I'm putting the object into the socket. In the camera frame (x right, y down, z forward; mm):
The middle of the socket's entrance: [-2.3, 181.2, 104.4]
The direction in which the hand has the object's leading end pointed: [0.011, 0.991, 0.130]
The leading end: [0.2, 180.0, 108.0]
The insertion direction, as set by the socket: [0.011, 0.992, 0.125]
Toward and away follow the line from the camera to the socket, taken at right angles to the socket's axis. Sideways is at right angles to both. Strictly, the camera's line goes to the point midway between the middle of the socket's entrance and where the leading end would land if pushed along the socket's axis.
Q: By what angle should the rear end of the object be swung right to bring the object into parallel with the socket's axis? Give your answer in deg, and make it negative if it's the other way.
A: 0.0
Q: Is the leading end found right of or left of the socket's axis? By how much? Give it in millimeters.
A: 2.7 mm right
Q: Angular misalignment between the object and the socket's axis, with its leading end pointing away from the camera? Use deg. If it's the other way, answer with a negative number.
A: +0.3
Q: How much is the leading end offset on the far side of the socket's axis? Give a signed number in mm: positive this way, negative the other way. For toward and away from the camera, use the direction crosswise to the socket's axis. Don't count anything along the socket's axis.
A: +3.6
